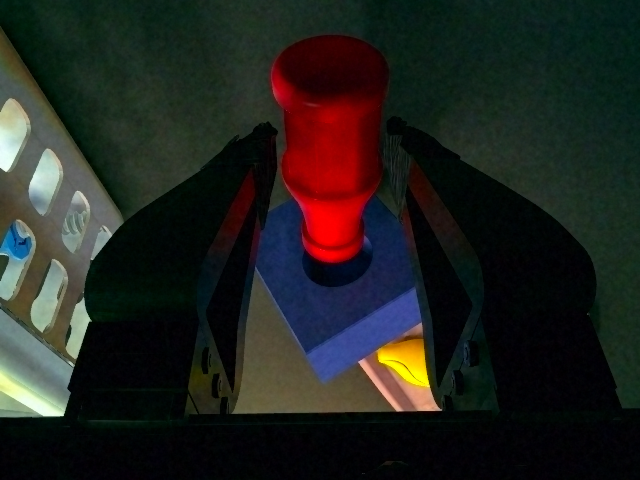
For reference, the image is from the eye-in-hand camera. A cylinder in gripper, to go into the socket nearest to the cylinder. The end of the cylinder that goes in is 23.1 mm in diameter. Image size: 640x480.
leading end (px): [333, 239]
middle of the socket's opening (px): [337, 256]
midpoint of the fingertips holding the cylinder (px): [331, 130]
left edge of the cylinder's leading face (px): [303, 246]
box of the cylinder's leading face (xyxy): [302, 216, 363, 264]
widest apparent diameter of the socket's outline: 72 px
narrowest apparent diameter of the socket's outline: 57 px
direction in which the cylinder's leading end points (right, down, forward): [0.03, 0.61, 0.79]
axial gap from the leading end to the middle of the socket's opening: 8.9 mm
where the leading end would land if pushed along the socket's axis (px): [337, 253]

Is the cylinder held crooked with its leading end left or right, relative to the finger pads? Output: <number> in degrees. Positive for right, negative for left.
1

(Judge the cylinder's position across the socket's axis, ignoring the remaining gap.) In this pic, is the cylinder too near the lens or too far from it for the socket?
Too far

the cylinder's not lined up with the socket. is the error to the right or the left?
to the right
